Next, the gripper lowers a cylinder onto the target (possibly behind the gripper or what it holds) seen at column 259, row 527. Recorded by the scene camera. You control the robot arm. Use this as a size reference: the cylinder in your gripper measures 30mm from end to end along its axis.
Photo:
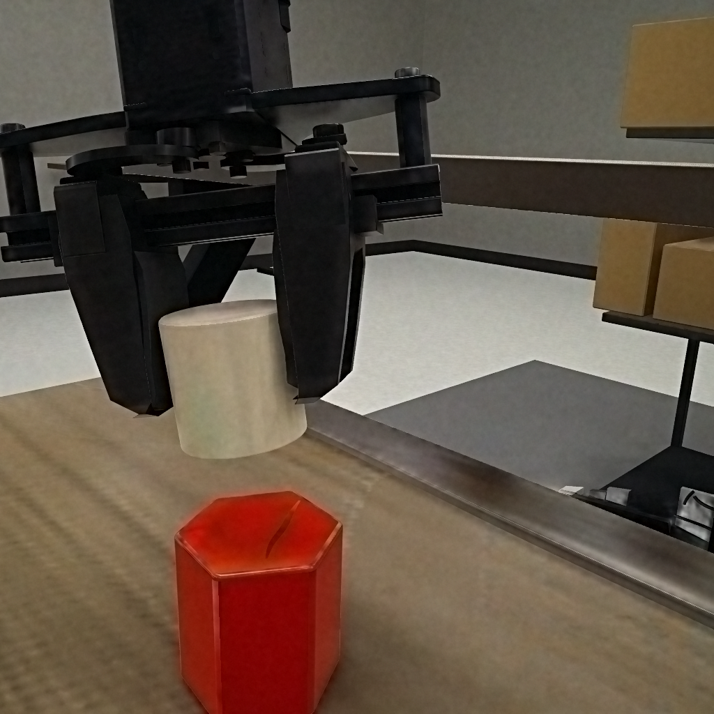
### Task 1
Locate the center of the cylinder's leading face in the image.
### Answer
[245, 435]

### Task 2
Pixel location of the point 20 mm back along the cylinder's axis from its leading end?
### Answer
[231, 353]

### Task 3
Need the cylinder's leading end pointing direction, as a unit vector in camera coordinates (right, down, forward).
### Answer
[0.11, 0.97, 0.23]

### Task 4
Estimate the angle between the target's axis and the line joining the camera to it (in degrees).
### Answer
60°

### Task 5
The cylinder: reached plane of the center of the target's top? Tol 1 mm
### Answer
no

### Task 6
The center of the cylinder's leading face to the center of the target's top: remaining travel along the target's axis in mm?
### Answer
25 mm

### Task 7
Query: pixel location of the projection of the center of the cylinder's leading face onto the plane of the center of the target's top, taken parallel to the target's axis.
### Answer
[246, 530]

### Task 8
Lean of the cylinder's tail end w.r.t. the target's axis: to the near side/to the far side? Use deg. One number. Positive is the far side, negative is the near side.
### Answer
+4

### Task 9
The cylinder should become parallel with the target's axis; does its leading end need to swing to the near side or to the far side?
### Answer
far side

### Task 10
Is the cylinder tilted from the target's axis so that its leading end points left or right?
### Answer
right

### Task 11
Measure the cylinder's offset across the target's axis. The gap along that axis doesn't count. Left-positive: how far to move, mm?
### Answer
-3 mm

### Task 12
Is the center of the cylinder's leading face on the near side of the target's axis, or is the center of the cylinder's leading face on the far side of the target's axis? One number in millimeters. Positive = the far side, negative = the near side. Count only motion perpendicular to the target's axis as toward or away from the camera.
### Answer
-1
